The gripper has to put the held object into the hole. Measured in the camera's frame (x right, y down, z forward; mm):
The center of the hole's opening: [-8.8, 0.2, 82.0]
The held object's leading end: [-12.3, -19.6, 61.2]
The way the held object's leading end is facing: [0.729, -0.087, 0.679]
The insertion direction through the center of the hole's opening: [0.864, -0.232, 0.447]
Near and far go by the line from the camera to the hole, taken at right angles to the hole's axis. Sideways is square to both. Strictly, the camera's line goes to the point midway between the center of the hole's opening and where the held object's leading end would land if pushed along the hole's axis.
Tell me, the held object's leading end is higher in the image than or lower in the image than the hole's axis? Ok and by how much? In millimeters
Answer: higher, 23.1 mm

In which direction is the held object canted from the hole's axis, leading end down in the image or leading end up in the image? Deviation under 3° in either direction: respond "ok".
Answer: down

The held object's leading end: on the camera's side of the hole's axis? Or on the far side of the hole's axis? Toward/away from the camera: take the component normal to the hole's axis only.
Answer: camera's side

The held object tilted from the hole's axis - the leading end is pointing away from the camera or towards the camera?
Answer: away
